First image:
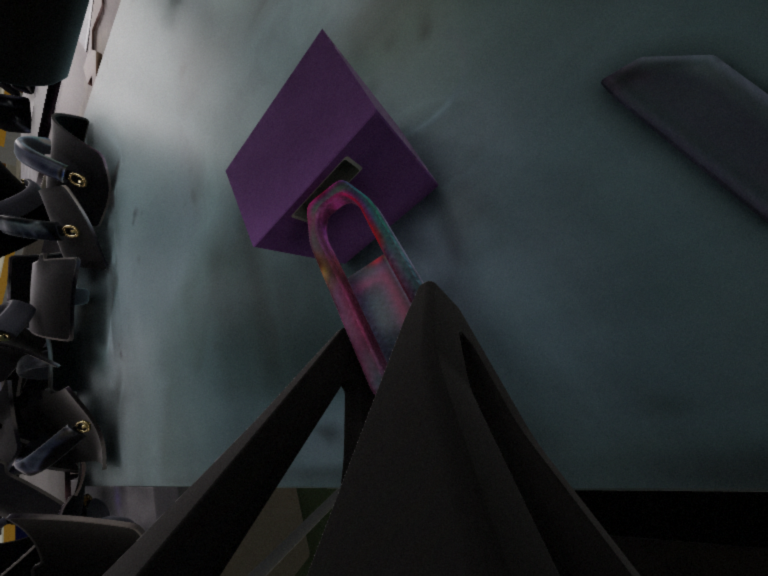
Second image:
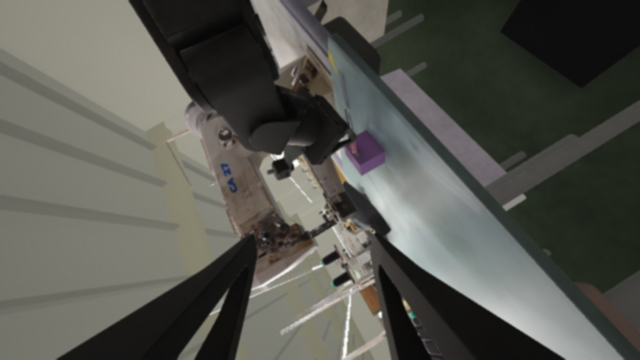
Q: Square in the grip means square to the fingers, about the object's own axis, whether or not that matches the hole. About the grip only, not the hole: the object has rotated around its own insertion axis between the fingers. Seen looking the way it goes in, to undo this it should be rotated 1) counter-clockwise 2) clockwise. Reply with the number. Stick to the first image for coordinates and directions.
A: 1
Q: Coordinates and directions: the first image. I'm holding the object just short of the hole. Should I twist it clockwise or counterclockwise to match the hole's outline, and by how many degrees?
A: Counterclockwise, 11 degrees.
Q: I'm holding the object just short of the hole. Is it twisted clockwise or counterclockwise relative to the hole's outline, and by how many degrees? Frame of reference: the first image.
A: Clockwise, 11 degrees.
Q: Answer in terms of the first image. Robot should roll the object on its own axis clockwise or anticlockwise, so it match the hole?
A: anticlockwise
